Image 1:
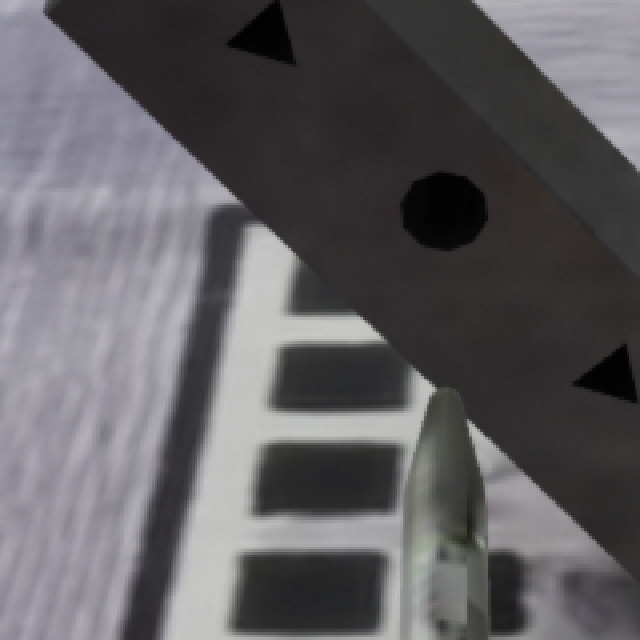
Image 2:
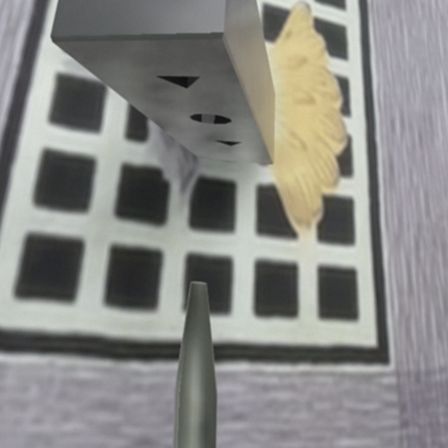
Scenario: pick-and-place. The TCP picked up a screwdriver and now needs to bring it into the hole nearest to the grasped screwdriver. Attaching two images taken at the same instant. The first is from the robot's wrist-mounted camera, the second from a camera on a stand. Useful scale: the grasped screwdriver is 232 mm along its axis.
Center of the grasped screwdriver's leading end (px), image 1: (445, 400)
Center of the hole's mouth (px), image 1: (444, 211)
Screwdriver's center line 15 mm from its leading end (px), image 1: (441, 504)
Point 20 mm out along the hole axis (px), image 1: (430, 331)
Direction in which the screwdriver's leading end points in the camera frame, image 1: [0.08, -0.60, 0.79]
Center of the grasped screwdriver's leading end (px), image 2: (198, 282)
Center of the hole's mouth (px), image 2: (210, 119)
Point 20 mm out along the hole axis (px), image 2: (201, 242)
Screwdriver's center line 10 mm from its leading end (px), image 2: (196, 355)
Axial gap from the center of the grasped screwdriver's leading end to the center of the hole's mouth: 26.1 mm
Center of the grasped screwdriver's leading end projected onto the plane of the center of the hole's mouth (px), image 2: (209, 123)
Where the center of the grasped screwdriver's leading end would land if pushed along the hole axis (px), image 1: (462, 240)
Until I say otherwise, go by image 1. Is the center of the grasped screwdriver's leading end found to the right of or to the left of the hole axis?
Right
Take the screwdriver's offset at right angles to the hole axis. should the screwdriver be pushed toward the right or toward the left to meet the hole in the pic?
toward the left
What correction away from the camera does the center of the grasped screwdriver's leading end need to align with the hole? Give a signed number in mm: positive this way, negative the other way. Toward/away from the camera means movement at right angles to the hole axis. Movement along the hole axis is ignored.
-2.5
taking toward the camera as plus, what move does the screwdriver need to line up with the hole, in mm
+2.5 mm
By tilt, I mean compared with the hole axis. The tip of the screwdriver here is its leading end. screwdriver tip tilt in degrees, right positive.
-2.1
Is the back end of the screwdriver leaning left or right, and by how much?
Right, 2.1°
